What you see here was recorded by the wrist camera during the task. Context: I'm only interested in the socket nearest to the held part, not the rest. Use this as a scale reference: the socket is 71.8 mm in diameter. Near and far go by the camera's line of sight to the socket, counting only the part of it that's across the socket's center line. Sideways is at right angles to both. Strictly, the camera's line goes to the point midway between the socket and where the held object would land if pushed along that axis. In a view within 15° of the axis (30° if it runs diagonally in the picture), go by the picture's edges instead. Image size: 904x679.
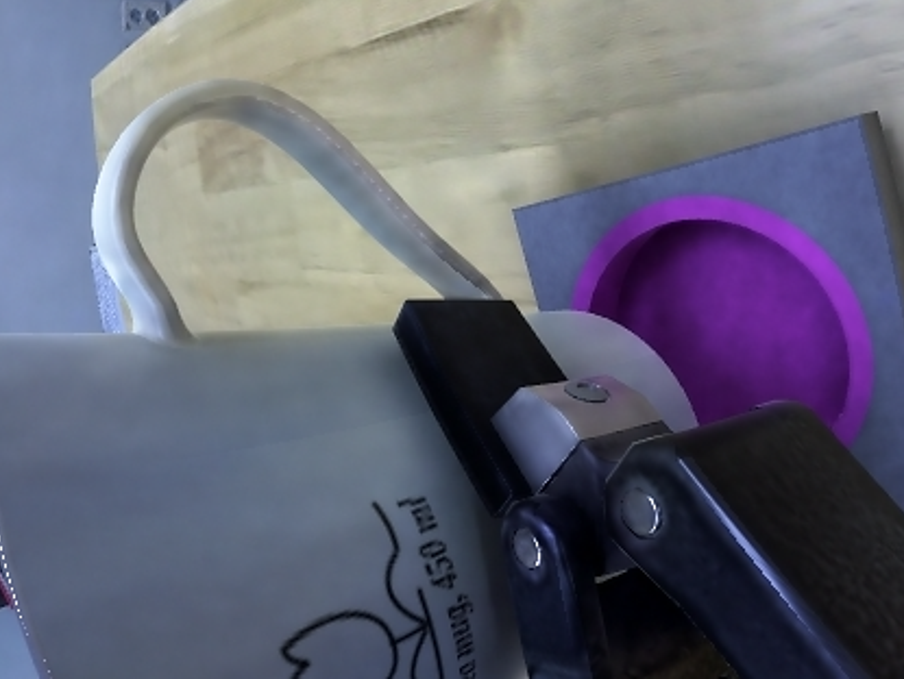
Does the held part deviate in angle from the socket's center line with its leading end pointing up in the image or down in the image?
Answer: Down

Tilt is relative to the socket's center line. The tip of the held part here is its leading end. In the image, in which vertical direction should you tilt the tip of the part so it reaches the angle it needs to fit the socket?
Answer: Up

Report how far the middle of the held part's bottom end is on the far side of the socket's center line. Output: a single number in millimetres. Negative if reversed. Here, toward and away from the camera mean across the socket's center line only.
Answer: +28.5

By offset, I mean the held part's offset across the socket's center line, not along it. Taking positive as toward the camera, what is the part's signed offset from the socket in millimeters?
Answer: -28.5 mm
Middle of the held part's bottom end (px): (586, 443)
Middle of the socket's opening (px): (707, 360)
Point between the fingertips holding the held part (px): (358, 416)
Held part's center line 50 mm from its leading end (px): (427, 510)
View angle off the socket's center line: 32°
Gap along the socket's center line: 22.3 mm
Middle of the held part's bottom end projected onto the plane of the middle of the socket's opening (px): (632, 408)
